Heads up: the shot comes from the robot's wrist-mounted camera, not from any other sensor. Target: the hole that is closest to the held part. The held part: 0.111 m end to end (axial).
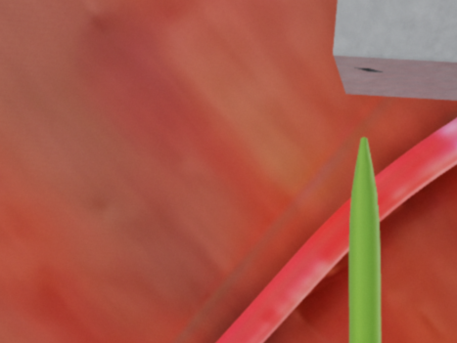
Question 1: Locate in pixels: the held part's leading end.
(364, 136)

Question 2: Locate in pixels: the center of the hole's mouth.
(369, 70)

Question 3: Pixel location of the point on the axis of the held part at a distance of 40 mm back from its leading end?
(365, 327)

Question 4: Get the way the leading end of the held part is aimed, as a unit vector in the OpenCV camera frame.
[-0.01, -0.98, 0.20]

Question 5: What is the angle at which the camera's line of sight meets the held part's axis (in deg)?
75 degrees

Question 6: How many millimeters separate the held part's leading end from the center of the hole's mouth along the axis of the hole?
15.7 mm

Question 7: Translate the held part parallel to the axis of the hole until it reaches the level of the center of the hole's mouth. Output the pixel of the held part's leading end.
(369, 66)

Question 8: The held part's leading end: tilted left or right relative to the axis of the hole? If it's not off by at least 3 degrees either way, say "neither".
left

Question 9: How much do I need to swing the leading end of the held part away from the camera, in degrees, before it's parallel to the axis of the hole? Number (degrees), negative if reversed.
-2

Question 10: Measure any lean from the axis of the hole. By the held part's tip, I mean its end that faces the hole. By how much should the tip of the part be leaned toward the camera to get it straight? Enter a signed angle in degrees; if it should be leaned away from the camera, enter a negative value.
2°

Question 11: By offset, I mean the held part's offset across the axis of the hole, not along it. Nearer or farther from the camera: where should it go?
farther
